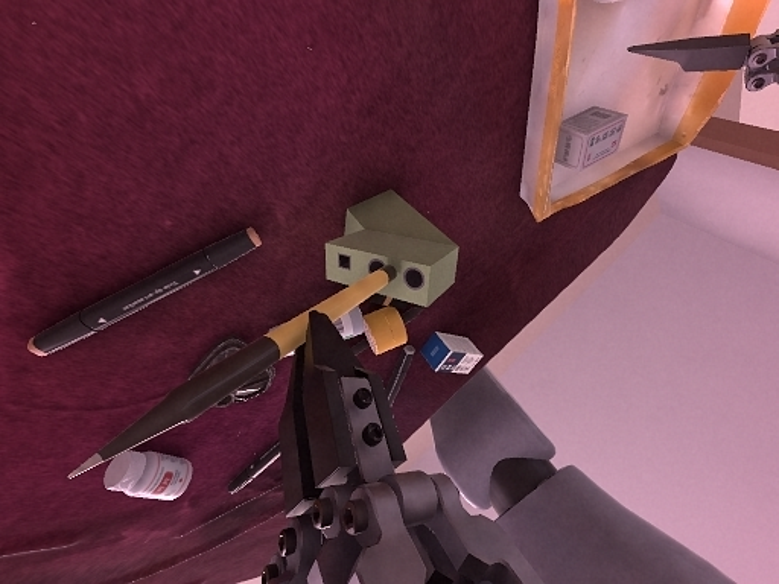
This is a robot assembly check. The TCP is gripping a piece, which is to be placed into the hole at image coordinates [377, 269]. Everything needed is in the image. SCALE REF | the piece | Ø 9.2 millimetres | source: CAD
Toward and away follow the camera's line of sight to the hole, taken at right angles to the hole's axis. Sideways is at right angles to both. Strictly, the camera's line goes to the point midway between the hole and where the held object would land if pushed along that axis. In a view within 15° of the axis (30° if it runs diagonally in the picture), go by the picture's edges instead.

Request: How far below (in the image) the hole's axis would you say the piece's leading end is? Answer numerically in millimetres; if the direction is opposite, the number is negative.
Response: 5
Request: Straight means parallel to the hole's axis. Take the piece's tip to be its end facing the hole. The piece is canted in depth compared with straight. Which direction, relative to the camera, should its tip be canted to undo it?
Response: Toward the camera
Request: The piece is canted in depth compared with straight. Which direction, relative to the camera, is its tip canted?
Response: Away from the camera
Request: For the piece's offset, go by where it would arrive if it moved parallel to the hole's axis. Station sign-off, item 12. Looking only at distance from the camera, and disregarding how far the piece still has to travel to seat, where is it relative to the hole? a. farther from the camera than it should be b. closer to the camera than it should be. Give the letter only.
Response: b
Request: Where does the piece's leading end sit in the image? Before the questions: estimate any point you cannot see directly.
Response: [389, 272]
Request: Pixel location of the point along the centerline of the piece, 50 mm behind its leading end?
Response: [342, 302]
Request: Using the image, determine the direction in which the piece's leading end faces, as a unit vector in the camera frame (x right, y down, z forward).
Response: [0.41, -0.31, 0.86]
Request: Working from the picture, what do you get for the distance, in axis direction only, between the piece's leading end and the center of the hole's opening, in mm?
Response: 1 mm
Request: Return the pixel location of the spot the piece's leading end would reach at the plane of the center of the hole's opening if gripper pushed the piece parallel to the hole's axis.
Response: [390, 272]
